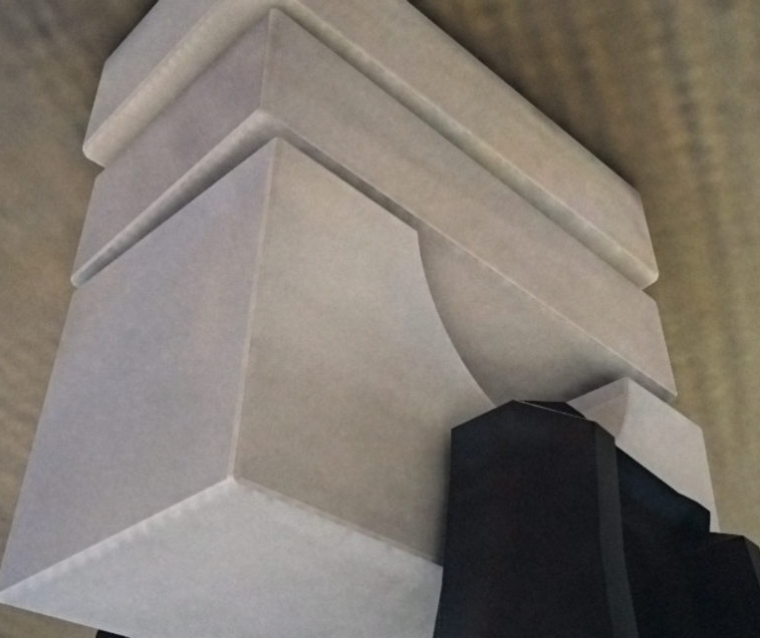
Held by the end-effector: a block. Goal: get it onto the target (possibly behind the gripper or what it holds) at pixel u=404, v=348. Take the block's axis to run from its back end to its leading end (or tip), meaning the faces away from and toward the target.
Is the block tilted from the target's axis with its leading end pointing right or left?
Right

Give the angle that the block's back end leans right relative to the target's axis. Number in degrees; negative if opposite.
-3

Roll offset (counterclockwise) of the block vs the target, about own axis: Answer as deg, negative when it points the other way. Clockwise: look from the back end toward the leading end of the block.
-1

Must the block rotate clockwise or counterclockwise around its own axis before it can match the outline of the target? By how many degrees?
Counterclockwise, 1°

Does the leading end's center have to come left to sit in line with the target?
Yes

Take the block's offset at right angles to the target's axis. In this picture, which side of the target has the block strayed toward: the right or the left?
It has strayed toward the right.

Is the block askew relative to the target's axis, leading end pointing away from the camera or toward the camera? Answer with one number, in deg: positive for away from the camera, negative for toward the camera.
-3

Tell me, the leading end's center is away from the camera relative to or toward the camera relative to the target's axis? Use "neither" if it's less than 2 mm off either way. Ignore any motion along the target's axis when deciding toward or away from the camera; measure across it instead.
neither

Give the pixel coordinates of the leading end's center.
(420, 365)

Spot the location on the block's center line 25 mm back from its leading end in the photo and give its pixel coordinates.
(417, 606)

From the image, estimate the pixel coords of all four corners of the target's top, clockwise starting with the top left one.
(61, 285), (262, 104), (684, 399), (490, 495)

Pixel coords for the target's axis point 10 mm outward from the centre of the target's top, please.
(406, 429)

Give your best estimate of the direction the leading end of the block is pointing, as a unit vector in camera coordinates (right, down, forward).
[-0.01, -0.81, 0.58]

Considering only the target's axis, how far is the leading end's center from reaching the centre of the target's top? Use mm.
2.5 mm

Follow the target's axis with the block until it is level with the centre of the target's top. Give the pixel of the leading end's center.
(420, 346)
